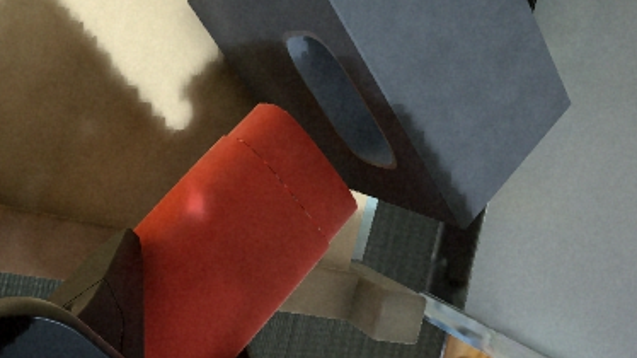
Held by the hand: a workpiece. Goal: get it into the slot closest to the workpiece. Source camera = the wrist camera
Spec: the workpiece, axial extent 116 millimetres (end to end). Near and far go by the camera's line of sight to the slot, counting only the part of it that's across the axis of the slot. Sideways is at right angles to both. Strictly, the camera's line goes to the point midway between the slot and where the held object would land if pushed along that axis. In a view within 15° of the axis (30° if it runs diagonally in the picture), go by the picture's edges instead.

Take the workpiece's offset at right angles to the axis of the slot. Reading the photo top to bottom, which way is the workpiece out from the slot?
Toward the bottom
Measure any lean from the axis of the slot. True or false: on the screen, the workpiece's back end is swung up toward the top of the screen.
False
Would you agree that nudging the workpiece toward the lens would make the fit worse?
No
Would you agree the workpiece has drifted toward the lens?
No
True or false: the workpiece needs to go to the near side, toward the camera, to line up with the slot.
True
